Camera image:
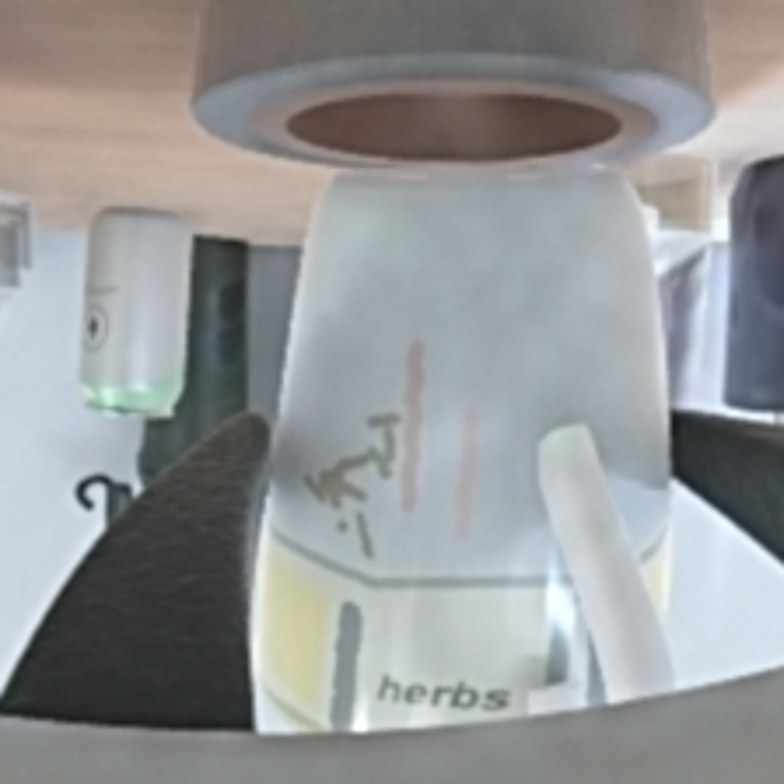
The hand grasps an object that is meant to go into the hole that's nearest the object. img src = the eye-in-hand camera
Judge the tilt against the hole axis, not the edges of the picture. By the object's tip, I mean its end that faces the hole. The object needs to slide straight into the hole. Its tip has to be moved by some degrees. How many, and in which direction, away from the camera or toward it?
12 degrees, away from the camera.

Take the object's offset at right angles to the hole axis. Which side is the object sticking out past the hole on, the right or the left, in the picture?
right

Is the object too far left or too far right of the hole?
right
